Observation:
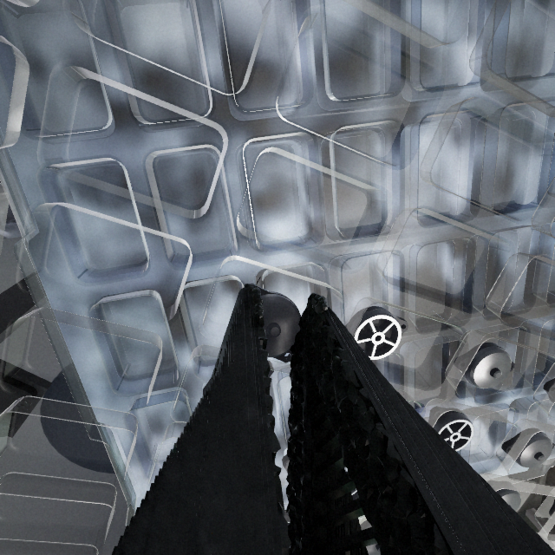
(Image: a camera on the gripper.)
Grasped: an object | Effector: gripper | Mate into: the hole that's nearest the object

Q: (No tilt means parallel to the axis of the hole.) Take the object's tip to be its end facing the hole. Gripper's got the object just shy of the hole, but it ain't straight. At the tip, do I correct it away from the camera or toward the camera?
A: Toward

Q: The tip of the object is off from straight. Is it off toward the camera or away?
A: away

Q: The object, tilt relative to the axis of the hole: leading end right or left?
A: left

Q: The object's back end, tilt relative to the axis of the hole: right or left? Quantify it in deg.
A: right, 6°
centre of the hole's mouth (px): (275, 313)
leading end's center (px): (268, 322)
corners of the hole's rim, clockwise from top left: (223, 255), (350, 293), (319, 363), (197, 334)
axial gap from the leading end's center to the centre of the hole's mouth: 0.45 cm
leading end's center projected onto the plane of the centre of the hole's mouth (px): (266, 315)
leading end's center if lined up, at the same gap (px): (277, 320)
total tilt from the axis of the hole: 11°
